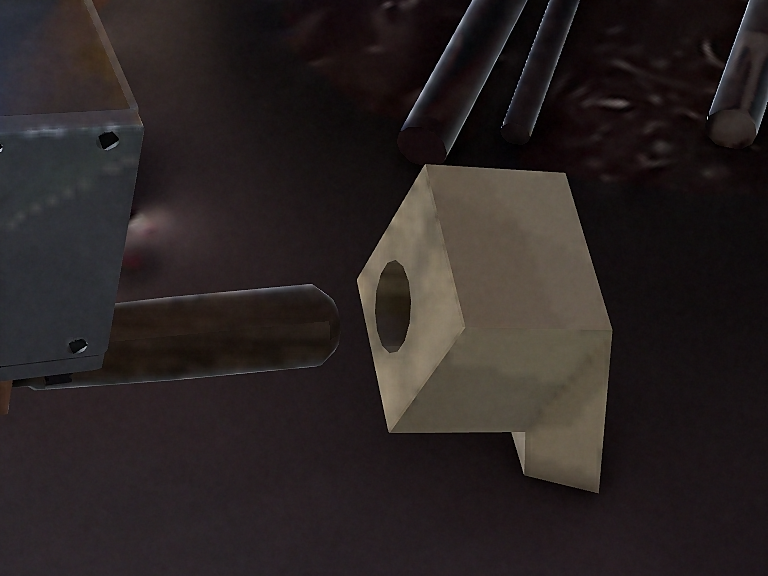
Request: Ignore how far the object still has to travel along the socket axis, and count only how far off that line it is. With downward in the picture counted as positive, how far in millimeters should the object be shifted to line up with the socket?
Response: -6.5 mm
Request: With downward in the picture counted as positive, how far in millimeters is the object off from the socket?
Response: +6.5 mm
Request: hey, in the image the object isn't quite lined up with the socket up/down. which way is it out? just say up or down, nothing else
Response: down
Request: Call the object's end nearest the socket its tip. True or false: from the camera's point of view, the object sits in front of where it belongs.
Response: False
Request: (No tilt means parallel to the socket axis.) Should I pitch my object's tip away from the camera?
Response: No.
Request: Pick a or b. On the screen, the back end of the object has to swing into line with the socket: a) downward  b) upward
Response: b
